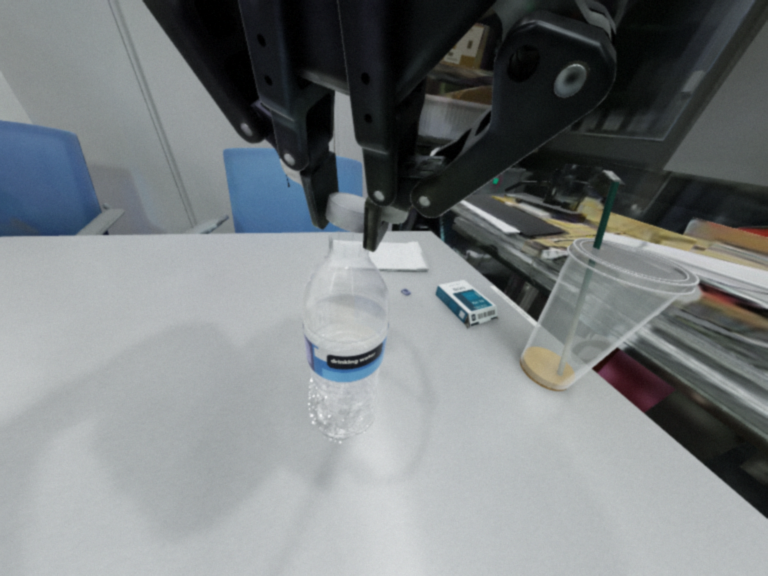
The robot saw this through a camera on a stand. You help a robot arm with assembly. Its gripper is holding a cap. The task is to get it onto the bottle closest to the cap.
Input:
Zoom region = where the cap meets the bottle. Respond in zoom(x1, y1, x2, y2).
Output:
zoom(300, 170, 400, 270)
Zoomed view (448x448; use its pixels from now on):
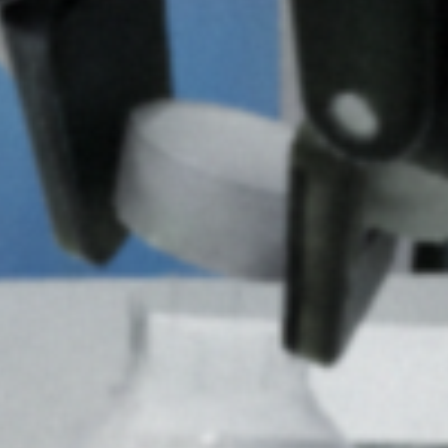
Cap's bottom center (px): (228, 233)
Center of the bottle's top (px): (219, 302)
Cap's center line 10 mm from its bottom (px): (246, 158)
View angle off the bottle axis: 67.0°
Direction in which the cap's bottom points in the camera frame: [-0.30, 0.78, 0.55]
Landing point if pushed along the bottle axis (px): (226, 294)
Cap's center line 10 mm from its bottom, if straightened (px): (230, 155)

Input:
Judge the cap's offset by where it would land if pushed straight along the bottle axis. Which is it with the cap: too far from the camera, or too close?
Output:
Too far from the camera, 3.0 mm.

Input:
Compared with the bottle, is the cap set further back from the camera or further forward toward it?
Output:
Further back

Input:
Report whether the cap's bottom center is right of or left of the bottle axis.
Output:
Right

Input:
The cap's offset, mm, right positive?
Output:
0.9 mm

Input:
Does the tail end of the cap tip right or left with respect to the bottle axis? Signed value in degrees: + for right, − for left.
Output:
+11.0
